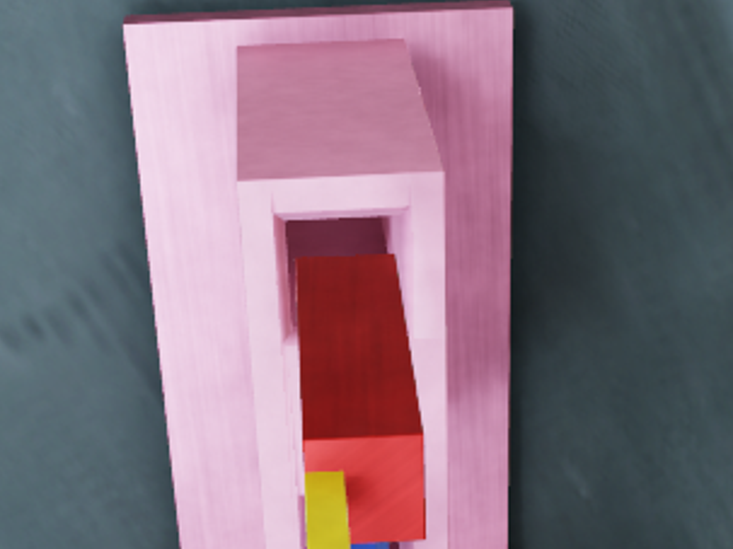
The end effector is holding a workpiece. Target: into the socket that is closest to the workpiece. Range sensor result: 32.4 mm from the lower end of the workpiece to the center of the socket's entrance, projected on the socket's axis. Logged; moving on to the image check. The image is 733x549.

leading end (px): (347, 303)
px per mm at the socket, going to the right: 5.9

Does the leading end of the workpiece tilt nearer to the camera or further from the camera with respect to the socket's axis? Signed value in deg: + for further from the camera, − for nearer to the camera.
-1
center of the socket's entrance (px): (345, 277)
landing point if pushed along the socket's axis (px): (337, 230)

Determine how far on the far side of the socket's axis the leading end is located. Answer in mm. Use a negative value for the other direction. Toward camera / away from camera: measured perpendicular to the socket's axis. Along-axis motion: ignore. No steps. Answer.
-8.1

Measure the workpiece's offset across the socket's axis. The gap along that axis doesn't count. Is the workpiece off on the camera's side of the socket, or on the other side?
the camera's side
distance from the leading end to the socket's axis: 8.1 mm
